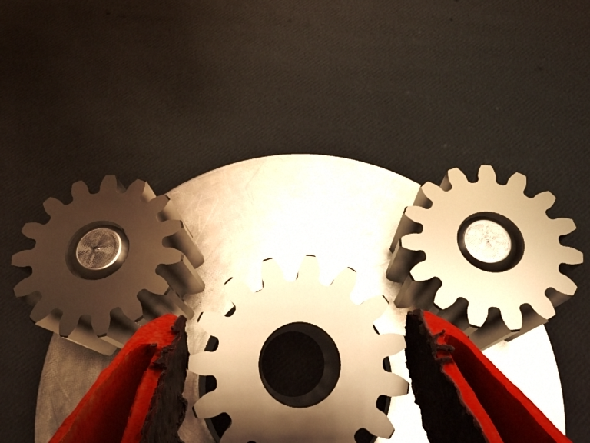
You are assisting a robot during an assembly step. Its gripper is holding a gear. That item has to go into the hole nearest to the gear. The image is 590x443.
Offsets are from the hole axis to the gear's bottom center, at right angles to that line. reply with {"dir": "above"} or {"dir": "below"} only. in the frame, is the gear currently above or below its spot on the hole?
{"dir": "above"}
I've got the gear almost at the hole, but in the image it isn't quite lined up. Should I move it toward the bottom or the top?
bottom
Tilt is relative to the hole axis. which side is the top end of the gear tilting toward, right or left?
right
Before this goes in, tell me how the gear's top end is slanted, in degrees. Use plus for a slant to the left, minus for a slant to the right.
-5°
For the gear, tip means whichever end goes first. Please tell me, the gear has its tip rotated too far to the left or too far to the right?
Too far to the left.
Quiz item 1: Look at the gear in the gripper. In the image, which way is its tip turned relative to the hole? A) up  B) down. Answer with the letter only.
A
